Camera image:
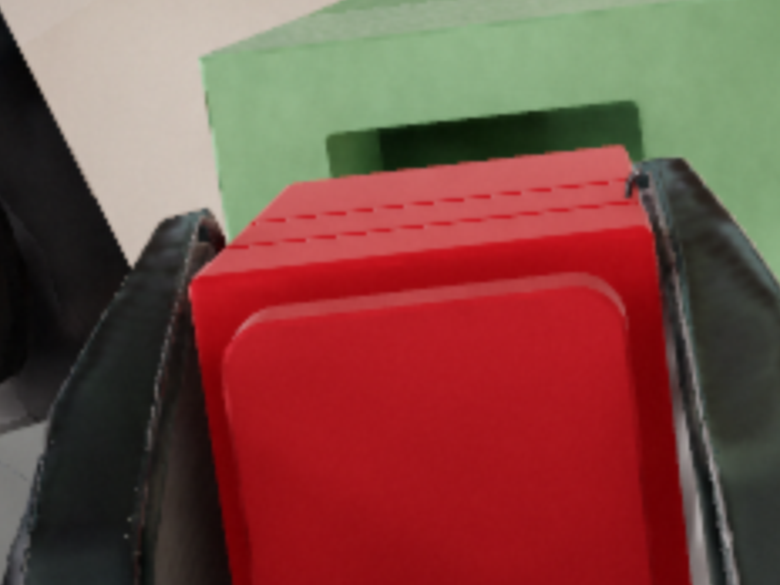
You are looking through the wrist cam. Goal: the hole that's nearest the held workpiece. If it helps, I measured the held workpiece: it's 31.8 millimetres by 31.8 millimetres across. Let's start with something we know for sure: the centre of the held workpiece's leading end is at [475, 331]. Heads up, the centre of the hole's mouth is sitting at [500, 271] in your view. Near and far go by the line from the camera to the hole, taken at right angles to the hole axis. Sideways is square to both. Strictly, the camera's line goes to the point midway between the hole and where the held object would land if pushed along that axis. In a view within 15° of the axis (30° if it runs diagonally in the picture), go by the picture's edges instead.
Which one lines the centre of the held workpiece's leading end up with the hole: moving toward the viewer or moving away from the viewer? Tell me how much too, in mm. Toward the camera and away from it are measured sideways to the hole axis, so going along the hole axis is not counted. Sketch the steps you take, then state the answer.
Leading end at [475, 331], hole at [500, 271]
Gap along the axis ≈ 26.8 mm
Pushed straight in, it lands at [510, 259]
Its miss has a component of 15.3 px toward the viewer
Scale that way ≈ 8.74 px/mm
Offset = 15.3 / 8.74 = 1.8 mm
So: 1.8 mm away
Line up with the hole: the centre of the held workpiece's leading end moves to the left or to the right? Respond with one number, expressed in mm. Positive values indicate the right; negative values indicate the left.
-0.5
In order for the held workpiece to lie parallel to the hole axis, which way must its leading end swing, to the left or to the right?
Right
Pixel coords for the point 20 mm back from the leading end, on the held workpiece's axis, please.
[463, 397]
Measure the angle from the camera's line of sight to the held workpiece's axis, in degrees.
15
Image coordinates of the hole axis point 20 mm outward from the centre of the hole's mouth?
[473, 324]
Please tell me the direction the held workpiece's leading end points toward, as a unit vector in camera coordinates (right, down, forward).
[0.00, -0.12, 0.99]
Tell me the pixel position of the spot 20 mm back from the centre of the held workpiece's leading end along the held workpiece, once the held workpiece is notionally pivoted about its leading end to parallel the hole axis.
[440, 405]
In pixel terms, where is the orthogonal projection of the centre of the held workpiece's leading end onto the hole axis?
[463, 345]
